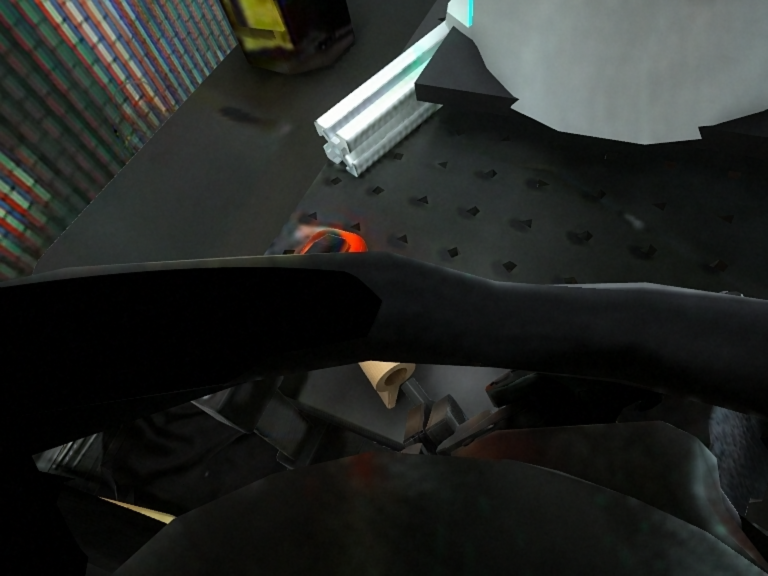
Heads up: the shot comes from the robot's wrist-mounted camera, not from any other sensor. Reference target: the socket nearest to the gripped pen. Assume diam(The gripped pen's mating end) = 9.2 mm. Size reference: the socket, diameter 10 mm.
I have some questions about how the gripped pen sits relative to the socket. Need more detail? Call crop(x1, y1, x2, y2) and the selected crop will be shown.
crop(340, 330, 440, 430)
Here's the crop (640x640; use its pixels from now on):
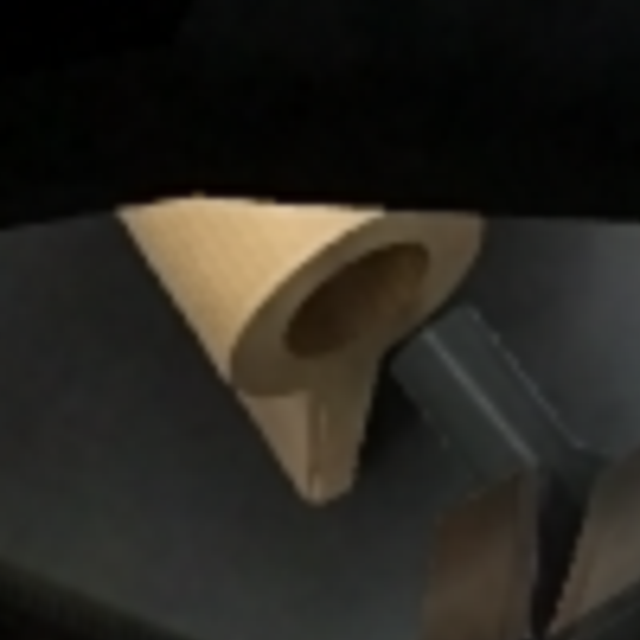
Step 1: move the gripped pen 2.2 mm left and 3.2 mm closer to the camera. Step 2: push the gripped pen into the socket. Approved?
Not yet. Swing the gripped pen's rear end 13 degrees closer to the camera, pivoting on its leading end. Then make that move, and guide it straight in.
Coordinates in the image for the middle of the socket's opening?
(357, 299)
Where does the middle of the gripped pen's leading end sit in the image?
(429, 335)
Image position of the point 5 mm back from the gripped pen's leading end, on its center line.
(481, 405)
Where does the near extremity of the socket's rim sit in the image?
(337, 270)
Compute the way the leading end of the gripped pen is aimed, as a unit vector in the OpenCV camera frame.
[-0.59, -0.74, 0.33]
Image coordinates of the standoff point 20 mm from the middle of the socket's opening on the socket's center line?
(550, 579)
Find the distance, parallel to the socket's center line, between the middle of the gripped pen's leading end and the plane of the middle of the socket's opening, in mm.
3.1 mm
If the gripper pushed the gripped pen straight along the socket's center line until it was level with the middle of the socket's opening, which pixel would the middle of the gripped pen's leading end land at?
(401, 295)
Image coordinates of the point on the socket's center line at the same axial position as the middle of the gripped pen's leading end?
(386, 340)
